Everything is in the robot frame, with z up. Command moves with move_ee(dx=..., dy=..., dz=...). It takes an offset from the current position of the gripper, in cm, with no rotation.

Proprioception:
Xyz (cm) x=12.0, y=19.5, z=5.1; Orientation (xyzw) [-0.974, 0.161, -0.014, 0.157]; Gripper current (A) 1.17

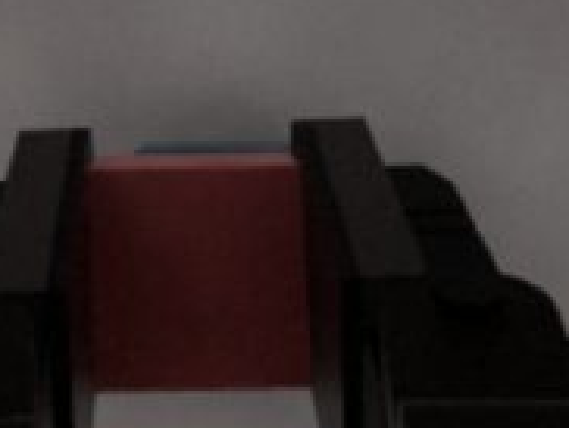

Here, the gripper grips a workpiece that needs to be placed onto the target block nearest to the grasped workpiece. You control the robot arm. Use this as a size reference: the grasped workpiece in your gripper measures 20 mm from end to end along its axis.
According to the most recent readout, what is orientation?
[-0.974, 0.161, -0.014, 0.157]
